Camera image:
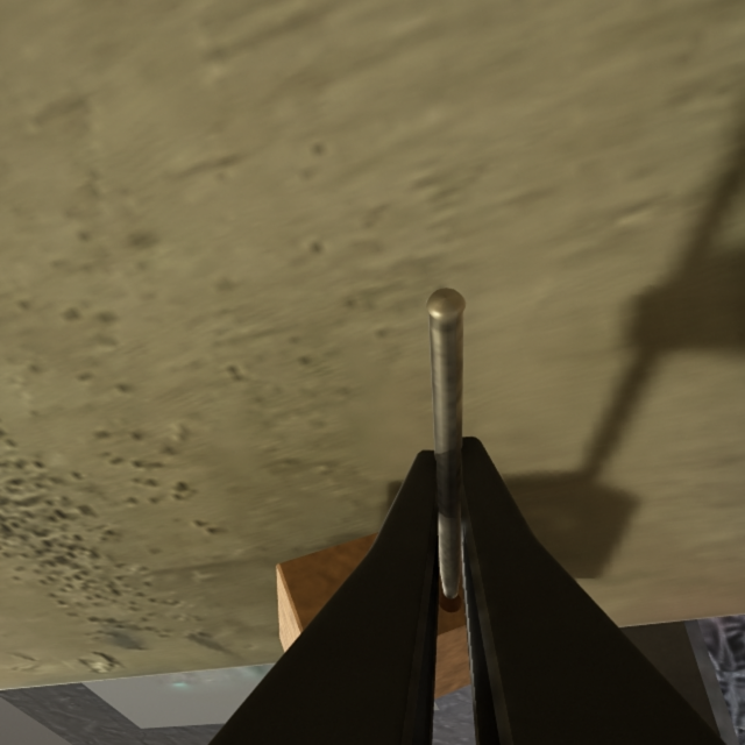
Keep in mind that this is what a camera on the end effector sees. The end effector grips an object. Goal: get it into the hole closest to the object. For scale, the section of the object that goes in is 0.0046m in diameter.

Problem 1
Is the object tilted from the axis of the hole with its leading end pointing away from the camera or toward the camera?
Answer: away
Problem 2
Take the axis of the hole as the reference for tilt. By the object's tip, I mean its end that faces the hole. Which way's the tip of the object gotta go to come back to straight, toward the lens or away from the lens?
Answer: Toward
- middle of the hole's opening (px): (450, 601)
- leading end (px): (450, 592)
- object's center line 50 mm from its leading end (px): (448, 481)
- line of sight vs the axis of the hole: 32°
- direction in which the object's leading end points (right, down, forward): [0.10, 0.65, 0.75]
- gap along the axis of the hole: 4.0 mm
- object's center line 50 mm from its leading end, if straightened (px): (489, 448)
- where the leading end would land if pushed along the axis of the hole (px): (448, 601)
